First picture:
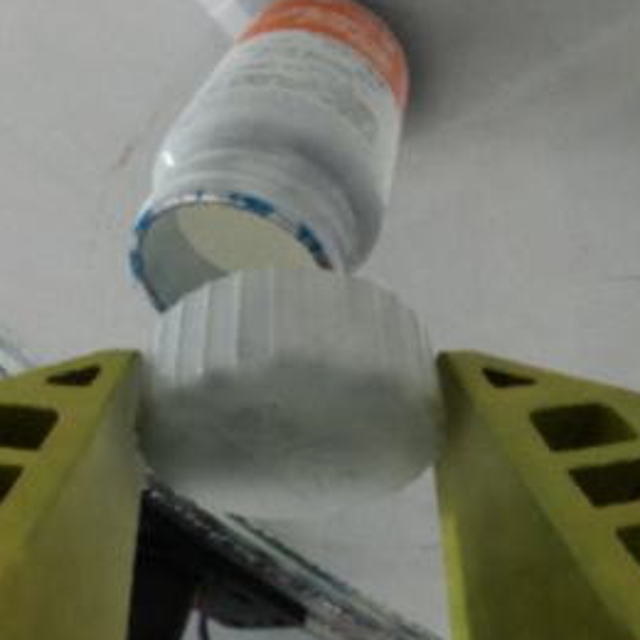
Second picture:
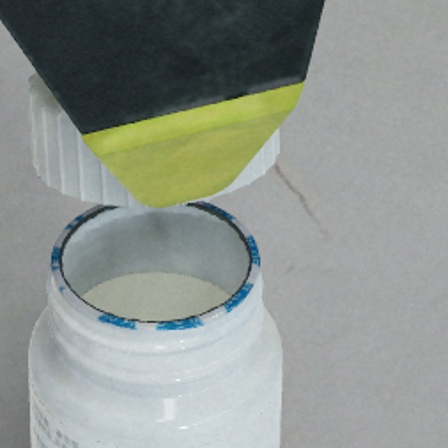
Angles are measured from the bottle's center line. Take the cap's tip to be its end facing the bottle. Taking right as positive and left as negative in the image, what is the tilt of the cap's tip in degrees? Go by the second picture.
3°
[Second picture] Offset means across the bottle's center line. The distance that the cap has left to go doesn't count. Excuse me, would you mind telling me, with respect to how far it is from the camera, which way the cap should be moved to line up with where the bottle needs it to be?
Nearer the camera
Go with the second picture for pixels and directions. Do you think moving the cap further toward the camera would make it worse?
No
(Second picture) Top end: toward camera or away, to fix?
toward
